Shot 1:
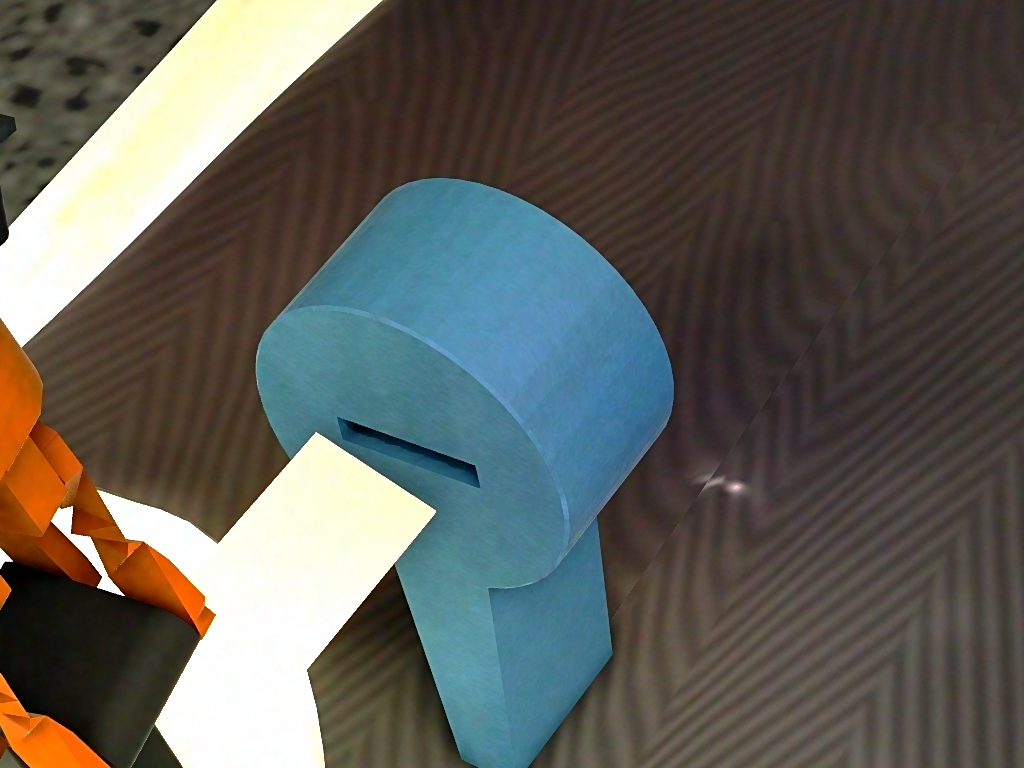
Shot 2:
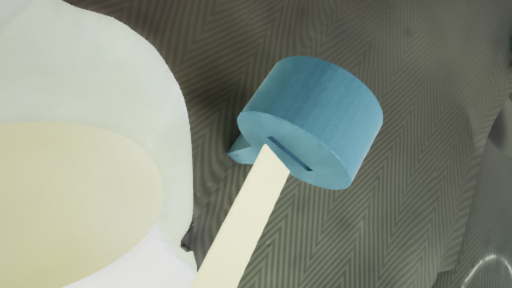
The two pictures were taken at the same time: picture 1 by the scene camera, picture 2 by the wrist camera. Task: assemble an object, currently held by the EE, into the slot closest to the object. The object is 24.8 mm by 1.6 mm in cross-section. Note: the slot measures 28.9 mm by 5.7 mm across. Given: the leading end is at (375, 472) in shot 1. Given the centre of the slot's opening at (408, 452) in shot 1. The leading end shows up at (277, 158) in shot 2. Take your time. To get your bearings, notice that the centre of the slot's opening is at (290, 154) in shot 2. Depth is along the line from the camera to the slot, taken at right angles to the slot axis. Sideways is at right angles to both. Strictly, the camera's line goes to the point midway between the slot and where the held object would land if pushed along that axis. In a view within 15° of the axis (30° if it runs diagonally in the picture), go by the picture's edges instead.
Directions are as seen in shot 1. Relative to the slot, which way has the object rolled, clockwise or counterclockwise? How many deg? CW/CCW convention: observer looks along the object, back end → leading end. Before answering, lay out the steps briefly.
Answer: Across its leading end, its midline runs from (315, 433) to (435, 512)
Matched to the slot, that would run from (314, 454) to (437, 491)
So it's rolled about 24° clockwise
So: 24° clockwise
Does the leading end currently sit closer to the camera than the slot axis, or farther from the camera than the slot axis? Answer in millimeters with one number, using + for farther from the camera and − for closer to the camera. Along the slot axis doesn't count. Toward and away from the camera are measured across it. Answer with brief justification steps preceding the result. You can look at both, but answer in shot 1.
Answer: Shot 1: leading end at (375, 472), slot at (408, 452)
Shot 2: leading end at (277, 158), slot at (290, 154)
Let g be the gap along the axis, d the offset away from shot 1's camera, and s the offset to the right in shot 1
s ≈ -2.0 mm
In shot 1 it looks 6.3 mm out along the axis: 0.85 g + 0.52 d = 6.3
In shot 2 it looks -4.2 mm across the axis (right is positive): -0.86 d + 0.51 s = -4.2
Solving: g = 5.1 mm, d = 3.7 mm
So: 3.7
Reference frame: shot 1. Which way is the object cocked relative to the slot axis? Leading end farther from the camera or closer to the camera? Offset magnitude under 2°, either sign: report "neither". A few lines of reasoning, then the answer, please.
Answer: If it were straight, the object would be seen about 59° from end-on
It's seen about 52° from end-on
Its back end leans 59 - 52 = 7° closer to the camera, so its leading end points farther from the camera
So: farther
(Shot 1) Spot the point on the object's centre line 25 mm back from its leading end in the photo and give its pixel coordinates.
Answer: (298, 563)
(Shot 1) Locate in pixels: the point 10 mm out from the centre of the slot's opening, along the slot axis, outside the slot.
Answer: (375, 491)
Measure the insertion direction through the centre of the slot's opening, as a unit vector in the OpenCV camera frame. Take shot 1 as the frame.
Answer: [0.53, -0.65, 0.55]
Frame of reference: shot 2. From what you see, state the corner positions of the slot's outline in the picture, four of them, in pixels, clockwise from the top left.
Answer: (266, 137), (271, 136), (313, 171), (307, 171)
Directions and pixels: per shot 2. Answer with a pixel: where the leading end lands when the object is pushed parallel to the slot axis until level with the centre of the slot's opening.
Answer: (283, 149)
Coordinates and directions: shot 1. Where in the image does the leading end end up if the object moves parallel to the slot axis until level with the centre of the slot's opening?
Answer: (391, 453)
